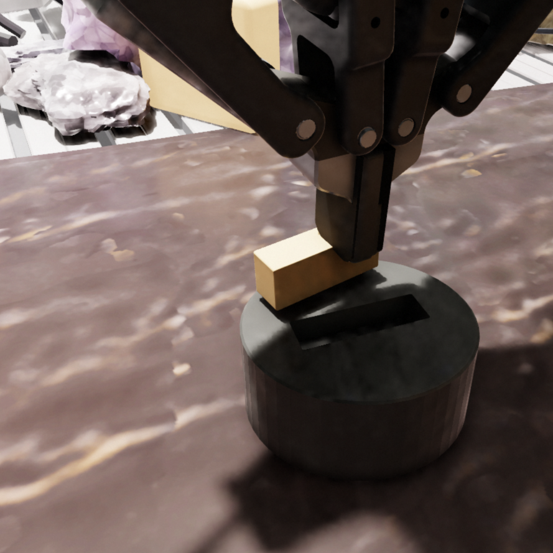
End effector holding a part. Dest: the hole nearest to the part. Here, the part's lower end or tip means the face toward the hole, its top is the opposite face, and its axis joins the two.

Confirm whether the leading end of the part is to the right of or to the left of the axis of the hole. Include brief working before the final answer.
Lower end at (319, 278), hole at (360, 320)
Gap along the axis ≈ 3.1 mm
Pushed straight in, it lands at (319, 286)
Its miss has a component of 42.4 px to the left
Scale that way ≈ 3.15 px/mm
Offset = 42.4 / 3.15 = 13.5 mm
So: Left
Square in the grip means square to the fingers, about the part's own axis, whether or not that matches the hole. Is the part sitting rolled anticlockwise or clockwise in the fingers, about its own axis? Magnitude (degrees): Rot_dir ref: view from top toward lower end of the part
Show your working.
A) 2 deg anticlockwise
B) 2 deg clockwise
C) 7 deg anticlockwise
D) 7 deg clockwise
Across its lower end, its midline runs from (265, 301) to (368, 258)
Square in the fingers, that would run from (261, 297) to (372, 261)
So it's rolled about 7° anticlockwise
So: C
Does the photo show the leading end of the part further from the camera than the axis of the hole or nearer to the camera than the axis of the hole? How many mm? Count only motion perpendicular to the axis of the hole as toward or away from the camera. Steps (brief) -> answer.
Lower end at (319, 278), hole at (360, 320)
Gap along the axis ≈ 3.1 mm
Pushed straight in, it lands at (319, 286)
Its miss has a component of 32.1 px further from the camera
Scale that way ≈ 1.82 px/mm
Offset = 32.1 / 1.82 = 17.6 mm
So: 17.6 mm further
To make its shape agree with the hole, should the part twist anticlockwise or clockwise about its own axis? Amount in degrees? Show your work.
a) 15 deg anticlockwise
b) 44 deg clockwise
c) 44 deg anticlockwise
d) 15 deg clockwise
Across its lower end, its midline runs from (265, 301) to (368, 258)
Matched to the hole, that would run from (257, 292) to (376, 265)
So it's rolled about 15° anticlockwise
So: d
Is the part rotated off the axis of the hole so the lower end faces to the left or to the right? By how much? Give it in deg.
1 deg right
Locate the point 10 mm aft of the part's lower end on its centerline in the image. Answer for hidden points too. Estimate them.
(318, 252)
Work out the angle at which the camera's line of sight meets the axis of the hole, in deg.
53
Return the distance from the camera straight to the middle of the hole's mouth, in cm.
21.0 cm
